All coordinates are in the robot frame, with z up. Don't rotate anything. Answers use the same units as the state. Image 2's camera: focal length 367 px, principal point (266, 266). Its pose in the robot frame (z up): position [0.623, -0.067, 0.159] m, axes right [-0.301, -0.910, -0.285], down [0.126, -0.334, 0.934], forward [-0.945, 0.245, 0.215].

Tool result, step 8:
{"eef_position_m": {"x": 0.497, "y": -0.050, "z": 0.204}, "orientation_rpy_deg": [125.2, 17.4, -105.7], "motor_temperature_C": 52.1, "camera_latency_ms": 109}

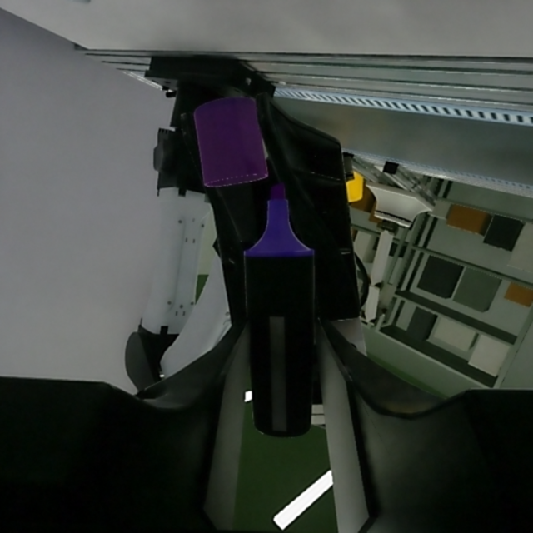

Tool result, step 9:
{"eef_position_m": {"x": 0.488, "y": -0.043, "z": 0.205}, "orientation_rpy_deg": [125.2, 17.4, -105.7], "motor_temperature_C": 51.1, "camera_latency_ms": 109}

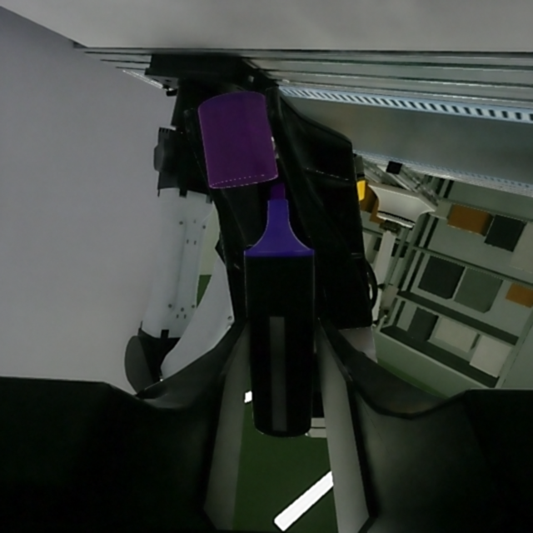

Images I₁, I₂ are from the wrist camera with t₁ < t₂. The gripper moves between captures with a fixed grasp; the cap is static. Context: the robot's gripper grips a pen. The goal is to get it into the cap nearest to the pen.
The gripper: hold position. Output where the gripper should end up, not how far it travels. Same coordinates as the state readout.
{"x": 0.488, "y": -0.043, "z": 0.205}
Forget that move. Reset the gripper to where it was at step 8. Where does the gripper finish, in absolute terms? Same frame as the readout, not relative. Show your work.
Now at {"x": 0.488, "y": -0.043, "z": 0.205}
Move by {"x": 0.009, "y": -0.007, "z": -0.001}
x: 0.488 + 0.009 = 0.497
y: -0.043 - 0.007 = -0.050
z: 0.205 - 0.001 = 0.204
Final answer: {"x": 0.497, "y": -0.050, "z": 0.204}
